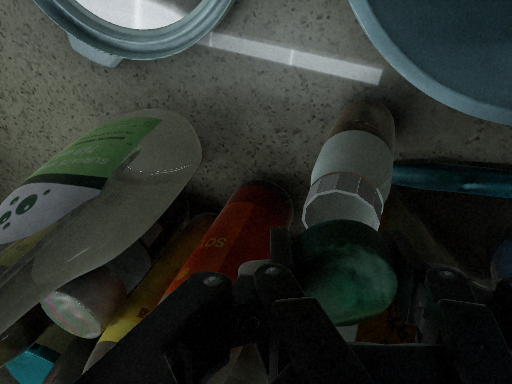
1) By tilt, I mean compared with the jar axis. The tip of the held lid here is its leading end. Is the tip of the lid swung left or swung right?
It's swung left.

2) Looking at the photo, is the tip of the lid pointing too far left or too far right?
It's pointing too far left.

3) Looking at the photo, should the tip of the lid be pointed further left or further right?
It should be pointed further right.

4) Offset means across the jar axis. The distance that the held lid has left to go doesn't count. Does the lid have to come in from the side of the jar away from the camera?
No

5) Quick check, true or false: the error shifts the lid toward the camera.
True

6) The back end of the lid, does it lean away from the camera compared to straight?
No

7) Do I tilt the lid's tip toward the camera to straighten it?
Yes.

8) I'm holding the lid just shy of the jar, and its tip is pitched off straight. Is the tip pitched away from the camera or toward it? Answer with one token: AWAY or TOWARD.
AWAY

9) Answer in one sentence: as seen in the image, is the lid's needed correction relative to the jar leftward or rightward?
Its needed correction is leftward.

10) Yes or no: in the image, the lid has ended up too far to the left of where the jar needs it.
No
